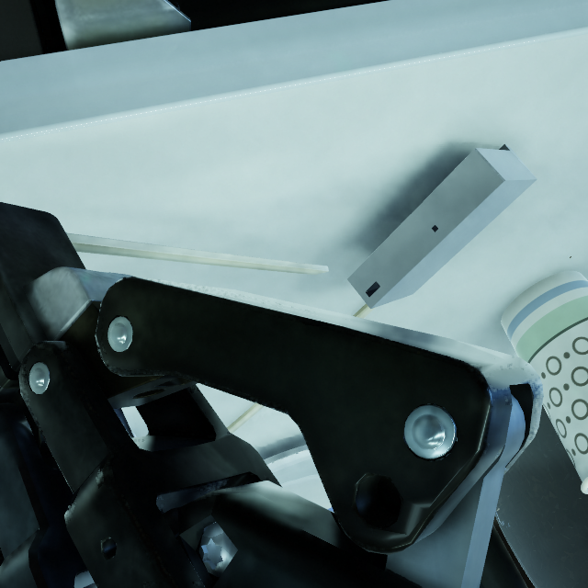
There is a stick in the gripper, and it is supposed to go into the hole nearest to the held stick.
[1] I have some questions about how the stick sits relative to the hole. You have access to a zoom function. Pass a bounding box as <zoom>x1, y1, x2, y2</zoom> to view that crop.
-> <zoom>300, 210, 420, 330</zoom>
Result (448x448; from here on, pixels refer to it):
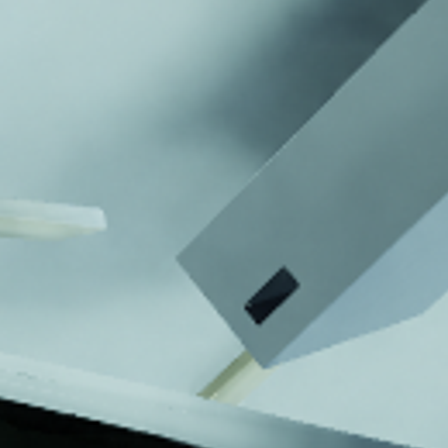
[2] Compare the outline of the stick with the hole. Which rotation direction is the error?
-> Clockwise
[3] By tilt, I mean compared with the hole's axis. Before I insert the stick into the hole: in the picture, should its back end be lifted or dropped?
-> Dropped
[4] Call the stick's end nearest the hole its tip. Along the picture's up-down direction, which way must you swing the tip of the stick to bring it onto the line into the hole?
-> Upward
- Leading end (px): (78, 225)
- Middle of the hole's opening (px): (271, 296)
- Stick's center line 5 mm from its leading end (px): (55, 222)
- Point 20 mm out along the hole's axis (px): (186, 321)
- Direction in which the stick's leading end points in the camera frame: [0.50, 0.02, 0.87]
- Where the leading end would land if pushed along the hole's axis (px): (261, 184)
